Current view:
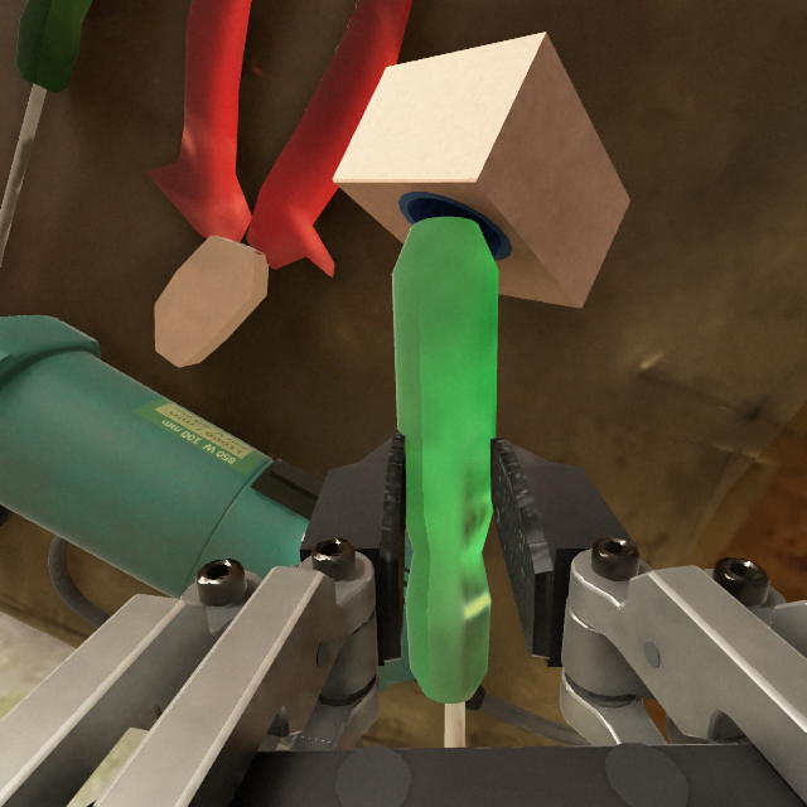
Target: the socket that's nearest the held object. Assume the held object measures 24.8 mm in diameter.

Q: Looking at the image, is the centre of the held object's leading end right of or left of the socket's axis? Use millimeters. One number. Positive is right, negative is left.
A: -2.3

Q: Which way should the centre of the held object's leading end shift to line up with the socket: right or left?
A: right

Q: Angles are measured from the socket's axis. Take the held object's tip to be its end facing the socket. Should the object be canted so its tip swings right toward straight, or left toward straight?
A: Right

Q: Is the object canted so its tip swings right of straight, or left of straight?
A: Left

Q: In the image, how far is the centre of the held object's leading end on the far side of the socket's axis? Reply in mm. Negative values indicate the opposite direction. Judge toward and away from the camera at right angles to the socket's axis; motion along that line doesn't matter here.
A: -9.0

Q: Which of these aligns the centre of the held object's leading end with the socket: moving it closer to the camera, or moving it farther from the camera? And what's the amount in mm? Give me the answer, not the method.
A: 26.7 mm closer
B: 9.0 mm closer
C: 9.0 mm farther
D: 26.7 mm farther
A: C

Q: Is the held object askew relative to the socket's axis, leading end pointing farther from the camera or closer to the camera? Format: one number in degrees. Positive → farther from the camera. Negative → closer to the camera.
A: -1.4

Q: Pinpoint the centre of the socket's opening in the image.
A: (454, 228)

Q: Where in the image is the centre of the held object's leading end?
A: (444, 227)

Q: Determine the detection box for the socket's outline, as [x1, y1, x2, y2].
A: [408, 197, 502, 256]

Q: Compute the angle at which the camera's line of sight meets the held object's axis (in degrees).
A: 72.3°

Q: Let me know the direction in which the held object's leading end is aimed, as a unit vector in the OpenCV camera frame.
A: [-0.01, -1.00, 0.00]

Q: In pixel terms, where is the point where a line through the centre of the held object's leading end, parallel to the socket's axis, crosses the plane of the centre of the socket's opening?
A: (452, 211)
